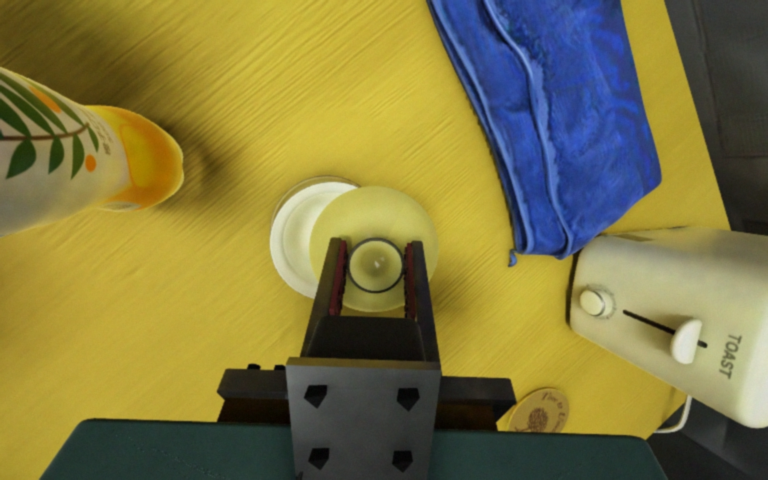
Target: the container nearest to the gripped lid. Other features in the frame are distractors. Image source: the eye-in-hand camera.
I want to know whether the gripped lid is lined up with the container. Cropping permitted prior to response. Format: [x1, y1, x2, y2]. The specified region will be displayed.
[210, 110, 470, 370]
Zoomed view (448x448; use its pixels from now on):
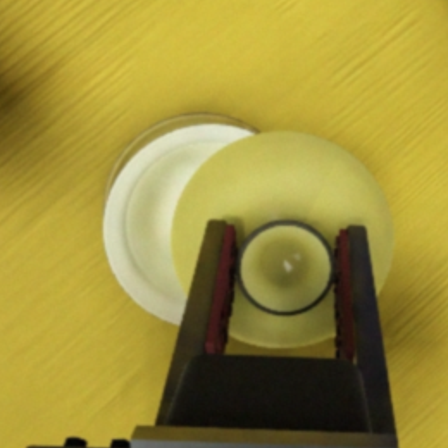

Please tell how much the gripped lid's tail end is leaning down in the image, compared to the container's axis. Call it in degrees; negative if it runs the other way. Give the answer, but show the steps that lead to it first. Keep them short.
Leading end at x=283, y=243
30 mm back along its center line: x=285, y=268
If it were straight, that would be at x=307, y=269
The difference has a component of 2.2 px up in the image
At about 3.41 px/mm, that's 2.2 / 3.41 = 0.6 mm
Its tail end leans asin(0.6 / 30) = 1° that way, so its leading end points down in the image
So: -1

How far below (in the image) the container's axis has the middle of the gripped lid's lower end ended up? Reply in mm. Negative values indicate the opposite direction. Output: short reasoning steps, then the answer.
Leading end at x=283, y=243, container at x=215, y=230
Gap along the axis ≈ 52.1 mm
Pushed straight in, it lands at x=256, y=213
Its miss has a component of 14.4 px up in the image
Scale that way ≈ 2.27 px/mm
Offset = 14.4 / 2.27 = 6.3 mm
So: -6.3

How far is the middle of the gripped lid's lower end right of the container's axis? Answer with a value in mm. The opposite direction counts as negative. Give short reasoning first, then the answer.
Leading end at x=283, y=243, container at x=215, y=230
Gap along the axis ≈ 52.1 mm
Pushed straight in, it lands at x=256, y=213
Its miss has a component of 42.0 px right
Scale that way ≈ 2.32 px/mm
Offset = 42.0 / 2.32 = 18.1 mm
So: 18.1

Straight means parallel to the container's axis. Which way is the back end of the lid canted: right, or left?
It's canted left.

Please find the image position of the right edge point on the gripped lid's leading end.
x=393, y=241

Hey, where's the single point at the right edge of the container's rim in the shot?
x=312, y=224

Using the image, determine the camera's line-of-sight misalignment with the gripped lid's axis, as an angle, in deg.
14

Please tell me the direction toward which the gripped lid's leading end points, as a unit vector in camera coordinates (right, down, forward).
[-0.05, -0.20, 0.98]

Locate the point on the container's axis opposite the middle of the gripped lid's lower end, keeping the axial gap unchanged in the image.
x=230, y=265

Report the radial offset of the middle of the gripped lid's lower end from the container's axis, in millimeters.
19.2
